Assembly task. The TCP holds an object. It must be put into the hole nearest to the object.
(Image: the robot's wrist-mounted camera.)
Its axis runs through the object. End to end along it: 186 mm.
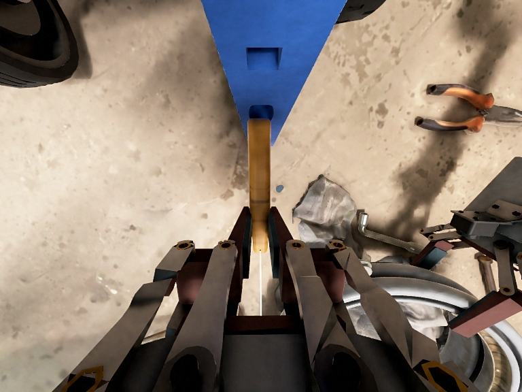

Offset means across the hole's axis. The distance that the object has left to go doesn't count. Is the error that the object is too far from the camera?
No
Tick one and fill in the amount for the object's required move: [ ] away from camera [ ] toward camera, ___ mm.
Away from camera, 3.5 mm
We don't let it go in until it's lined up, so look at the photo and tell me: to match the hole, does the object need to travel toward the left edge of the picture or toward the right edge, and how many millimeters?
Toward the right edge, 1.6 mm
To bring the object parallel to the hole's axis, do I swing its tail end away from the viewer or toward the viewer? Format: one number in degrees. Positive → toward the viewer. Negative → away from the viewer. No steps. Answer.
6.4
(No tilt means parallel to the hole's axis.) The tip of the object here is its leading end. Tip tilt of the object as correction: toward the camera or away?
As correction, the tip should be tilted 6.4° away from the camera.
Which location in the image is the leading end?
(259, 119)
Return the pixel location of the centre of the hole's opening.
(261, 115)
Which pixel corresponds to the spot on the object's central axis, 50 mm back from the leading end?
(259, 187)
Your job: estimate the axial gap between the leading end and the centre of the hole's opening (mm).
4.2 mm
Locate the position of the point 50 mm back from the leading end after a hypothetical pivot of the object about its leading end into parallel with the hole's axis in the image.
(259, 188)
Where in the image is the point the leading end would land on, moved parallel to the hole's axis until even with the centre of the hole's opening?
(258, 113)
